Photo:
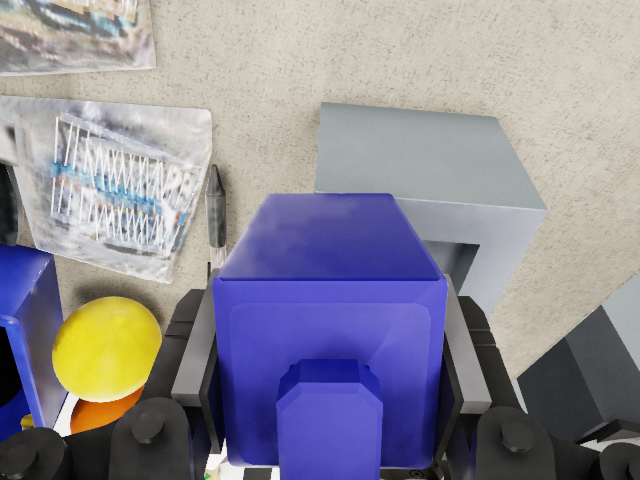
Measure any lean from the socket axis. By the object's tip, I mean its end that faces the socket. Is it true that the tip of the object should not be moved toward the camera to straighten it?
No
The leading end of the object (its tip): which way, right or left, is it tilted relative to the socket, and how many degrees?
Left, 3.6°
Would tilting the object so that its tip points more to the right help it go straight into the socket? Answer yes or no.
yes
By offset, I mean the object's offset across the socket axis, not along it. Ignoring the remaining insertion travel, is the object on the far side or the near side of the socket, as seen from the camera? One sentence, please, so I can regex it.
It is on the near side.
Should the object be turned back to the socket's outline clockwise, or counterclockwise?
clockwise
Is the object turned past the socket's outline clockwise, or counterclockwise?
counterclockwise
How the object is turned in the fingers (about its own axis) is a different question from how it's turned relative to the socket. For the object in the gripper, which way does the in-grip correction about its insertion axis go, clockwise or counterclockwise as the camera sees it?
clockwise
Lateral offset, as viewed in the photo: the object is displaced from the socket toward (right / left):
Left
